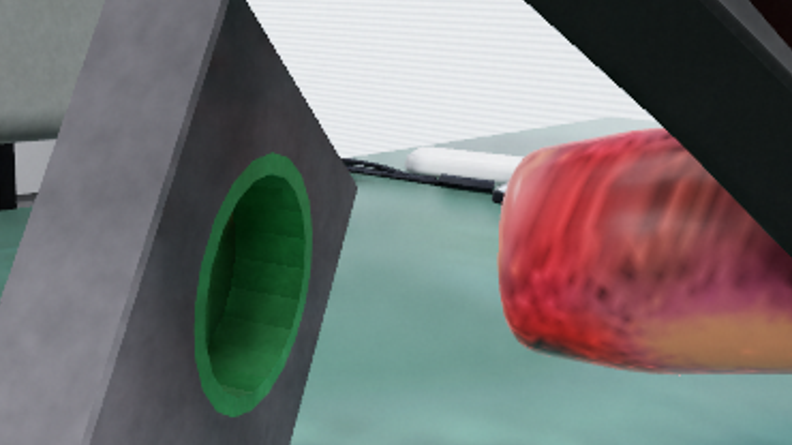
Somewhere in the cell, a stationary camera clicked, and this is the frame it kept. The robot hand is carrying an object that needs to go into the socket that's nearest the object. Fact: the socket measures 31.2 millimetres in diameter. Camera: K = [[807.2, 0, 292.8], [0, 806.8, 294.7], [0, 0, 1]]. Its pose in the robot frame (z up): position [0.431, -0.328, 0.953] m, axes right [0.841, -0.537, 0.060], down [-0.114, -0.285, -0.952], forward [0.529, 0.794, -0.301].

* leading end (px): [520, 251]
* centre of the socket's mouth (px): [261, 286]
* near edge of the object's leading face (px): [491, 244]
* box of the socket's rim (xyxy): [206, 174, 305, 397]
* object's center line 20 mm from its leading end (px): [688, 251]
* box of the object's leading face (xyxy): [491, 154, 544, 347]
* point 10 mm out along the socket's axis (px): [327, 299]
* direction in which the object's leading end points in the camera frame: [-0.86, -0.03, 0.52]
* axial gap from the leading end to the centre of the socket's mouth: 33 mm
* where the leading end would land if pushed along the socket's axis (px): [291, 217]

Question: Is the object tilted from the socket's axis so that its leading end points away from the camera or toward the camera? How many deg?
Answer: away, 9°

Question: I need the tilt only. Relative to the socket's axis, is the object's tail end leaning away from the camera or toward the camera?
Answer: toward

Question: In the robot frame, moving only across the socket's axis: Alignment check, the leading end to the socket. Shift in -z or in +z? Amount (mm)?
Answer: -z, 8 mm

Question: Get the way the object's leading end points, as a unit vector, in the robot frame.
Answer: [-0.44, 0.88, -0.18]

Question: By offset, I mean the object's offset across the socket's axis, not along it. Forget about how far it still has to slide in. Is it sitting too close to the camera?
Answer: No

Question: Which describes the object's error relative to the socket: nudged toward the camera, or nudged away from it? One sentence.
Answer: It's nudged away from the camera.
